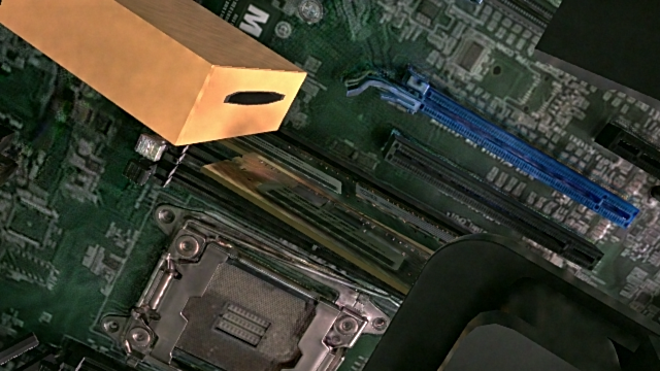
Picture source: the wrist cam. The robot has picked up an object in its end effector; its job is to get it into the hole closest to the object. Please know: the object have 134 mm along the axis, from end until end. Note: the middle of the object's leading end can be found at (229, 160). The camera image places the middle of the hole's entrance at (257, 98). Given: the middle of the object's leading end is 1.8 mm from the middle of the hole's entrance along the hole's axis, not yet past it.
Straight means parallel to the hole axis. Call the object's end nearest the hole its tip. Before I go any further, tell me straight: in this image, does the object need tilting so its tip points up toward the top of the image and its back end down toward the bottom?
Yes

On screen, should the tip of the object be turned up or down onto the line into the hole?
up

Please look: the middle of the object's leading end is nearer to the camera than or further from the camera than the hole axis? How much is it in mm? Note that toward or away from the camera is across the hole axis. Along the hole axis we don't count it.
3.9 mm further

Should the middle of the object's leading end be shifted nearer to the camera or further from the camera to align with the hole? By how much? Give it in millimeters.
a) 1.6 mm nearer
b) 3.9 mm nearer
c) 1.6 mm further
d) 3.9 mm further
b

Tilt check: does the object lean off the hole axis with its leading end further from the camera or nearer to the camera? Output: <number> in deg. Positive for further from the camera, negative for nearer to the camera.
0
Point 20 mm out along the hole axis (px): (317, 137)
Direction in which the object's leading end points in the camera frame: [-0.85, -0.49, 0.18]
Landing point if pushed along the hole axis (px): (224, 156)
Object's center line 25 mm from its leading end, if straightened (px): (302, 210)
